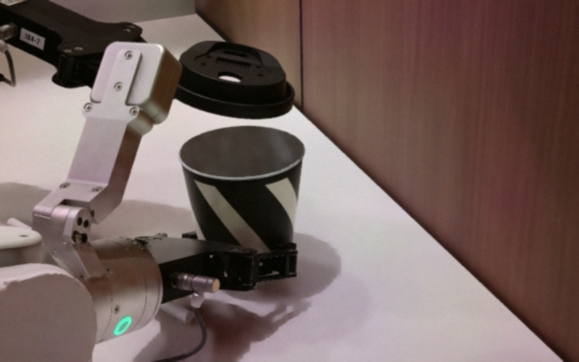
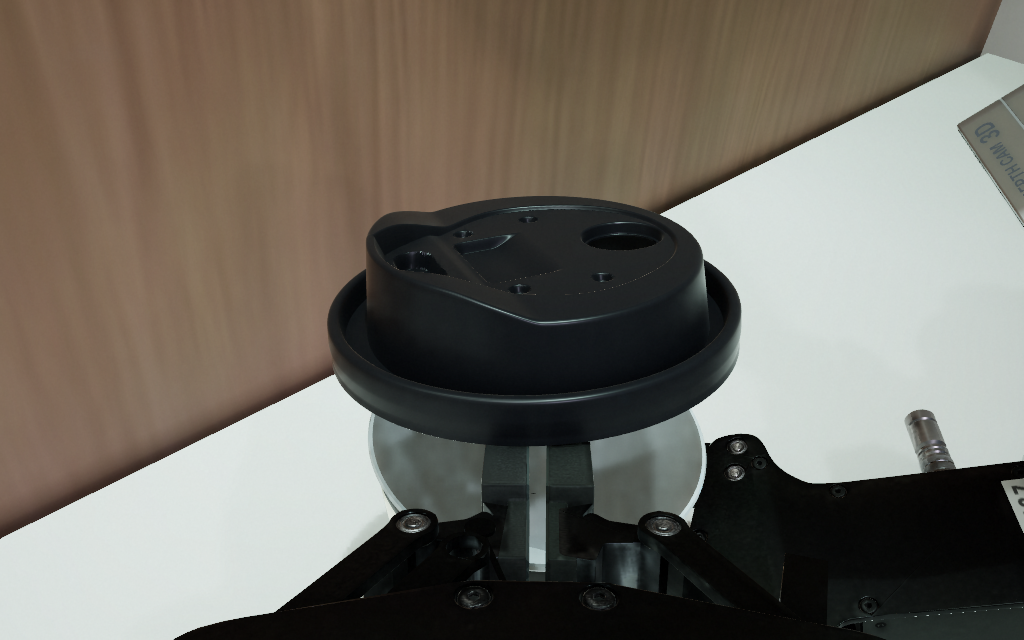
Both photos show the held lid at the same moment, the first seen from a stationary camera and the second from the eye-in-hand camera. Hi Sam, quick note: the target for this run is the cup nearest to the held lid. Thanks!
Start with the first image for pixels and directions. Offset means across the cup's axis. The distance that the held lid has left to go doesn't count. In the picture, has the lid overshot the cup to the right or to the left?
It has overshot to the left.
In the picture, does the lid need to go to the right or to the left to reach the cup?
It needs to go to the right.
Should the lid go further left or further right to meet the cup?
right
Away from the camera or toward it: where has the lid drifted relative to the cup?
Away from it
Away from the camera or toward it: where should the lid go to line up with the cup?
Toward it
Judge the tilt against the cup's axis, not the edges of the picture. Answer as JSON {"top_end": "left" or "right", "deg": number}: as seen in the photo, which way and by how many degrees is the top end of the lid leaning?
{"top_end": "right", "deg": 12.6}
